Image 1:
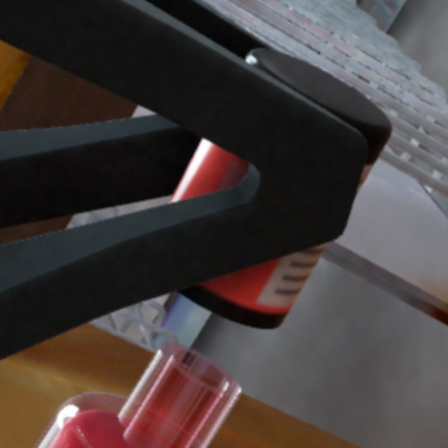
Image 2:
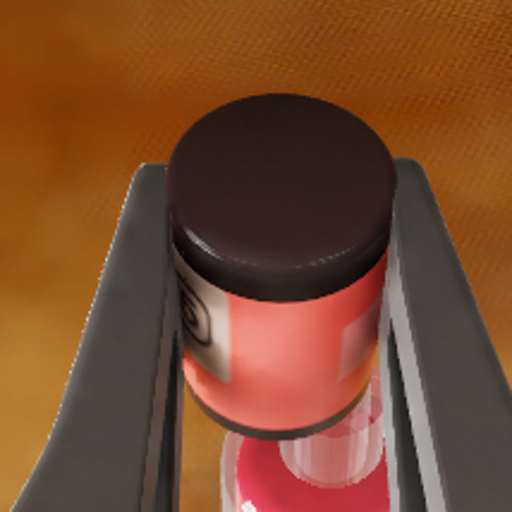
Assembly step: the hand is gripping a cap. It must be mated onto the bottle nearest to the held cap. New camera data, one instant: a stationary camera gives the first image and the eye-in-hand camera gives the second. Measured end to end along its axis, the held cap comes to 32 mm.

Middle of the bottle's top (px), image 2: [333, 390]
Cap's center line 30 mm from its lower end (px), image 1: [317, 98]
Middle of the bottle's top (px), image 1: [200, 369]
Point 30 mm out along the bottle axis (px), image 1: [315, 187]
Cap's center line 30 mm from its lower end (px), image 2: [282, 185]
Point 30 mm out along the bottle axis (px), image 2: [340, 223]

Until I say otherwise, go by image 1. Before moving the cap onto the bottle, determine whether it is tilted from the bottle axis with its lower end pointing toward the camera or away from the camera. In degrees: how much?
Away, 3 deg

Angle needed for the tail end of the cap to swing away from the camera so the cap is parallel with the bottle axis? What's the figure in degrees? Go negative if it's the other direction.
3
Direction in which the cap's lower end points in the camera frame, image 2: [-0.08, 0.61, 0.79]
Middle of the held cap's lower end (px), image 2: [277, 355]

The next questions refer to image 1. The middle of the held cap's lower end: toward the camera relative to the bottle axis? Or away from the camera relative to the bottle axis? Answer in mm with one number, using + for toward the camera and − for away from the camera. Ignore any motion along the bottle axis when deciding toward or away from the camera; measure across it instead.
-5.0

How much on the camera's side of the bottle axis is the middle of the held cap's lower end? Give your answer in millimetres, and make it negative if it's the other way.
-5.0
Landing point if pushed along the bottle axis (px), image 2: [278, 404]
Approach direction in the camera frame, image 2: [-0.05, 0.65, 0.75]

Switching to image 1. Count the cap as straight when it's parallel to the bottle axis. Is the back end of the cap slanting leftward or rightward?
It slants leftward.

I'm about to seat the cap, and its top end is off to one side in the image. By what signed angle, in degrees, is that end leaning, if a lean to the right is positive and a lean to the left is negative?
-3°
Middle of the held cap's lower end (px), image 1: [213, 285]
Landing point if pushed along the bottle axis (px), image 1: [178, 342]

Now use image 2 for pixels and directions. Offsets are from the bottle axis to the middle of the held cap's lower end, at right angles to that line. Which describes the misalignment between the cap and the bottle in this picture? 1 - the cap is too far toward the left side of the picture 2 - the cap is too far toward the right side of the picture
1

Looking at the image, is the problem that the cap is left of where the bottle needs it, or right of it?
It's left of it.

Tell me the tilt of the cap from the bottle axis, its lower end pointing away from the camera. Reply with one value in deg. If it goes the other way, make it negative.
4

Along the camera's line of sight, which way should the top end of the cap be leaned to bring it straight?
Away from the camera
